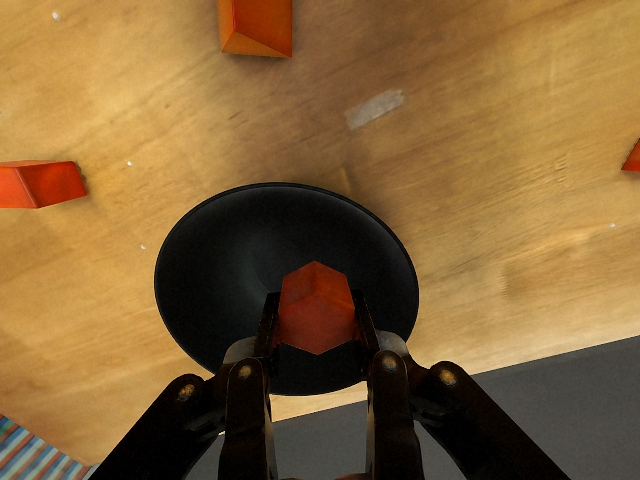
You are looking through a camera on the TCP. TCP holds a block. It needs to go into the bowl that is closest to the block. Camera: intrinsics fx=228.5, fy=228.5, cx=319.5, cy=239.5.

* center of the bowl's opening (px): (287, 314)
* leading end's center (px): (315, 289)
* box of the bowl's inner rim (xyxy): [157, 188, 416, 394]
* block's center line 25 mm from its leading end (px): (316, 321)
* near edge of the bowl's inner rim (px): (302, 188)
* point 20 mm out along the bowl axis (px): (281, 338)
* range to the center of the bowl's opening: 16.0 cm
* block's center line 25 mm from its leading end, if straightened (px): (313, 320)
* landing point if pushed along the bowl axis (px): (315, 282)
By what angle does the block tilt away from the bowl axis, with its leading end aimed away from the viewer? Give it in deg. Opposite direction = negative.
0
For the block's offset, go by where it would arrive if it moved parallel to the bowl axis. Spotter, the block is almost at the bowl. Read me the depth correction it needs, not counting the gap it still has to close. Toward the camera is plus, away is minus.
-28.0 mm
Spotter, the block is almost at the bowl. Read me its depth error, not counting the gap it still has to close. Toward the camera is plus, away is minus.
+28.0 mm
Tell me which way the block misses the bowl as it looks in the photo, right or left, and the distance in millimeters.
Right, 14.9 millimeters
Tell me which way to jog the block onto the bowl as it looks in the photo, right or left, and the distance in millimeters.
Left, 14.9 millimeters
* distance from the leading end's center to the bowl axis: 31.7 mm
